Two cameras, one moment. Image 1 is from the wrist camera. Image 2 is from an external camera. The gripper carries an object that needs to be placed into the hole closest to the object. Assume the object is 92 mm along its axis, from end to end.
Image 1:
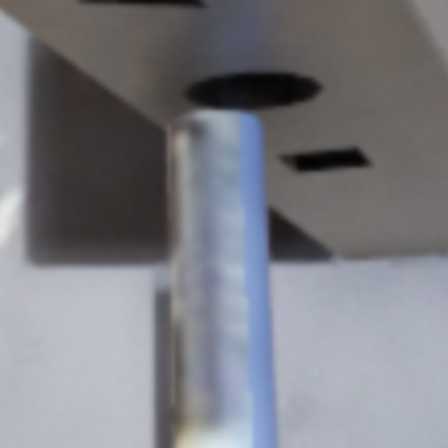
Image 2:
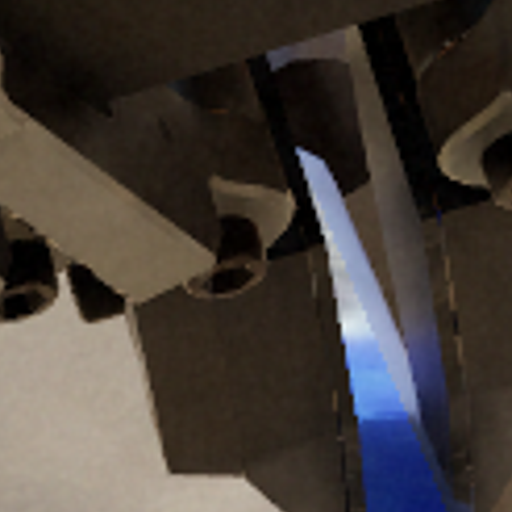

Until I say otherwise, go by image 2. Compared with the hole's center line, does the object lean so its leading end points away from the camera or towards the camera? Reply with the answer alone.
away

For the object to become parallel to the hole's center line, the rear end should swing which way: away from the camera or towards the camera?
away

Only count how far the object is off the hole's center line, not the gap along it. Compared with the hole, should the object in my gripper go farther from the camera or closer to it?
It should go closer to the camera.

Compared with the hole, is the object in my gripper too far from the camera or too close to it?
It's too far from the camera.
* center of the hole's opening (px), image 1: (252, 91)
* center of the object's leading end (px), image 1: (215, 125)
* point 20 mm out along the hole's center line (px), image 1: (266, 331)
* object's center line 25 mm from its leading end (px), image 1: (225, 425)
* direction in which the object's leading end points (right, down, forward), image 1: [-0.01, -0.87, 0.49]
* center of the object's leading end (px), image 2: (278, 199)
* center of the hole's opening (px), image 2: (309, 133)
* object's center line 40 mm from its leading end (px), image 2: (386, 463)
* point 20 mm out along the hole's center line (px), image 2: (370, 280)
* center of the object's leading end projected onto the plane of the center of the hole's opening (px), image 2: (271, 184)
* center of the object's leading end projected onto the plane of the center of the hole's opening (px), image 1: (214, 102)

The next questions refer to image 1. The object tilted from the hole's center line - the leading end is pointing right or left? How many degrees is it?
0°

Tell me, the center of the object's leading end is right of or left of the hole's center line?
left

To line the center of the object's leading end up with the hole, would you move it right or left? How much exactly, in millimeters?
right, 3.4 mm
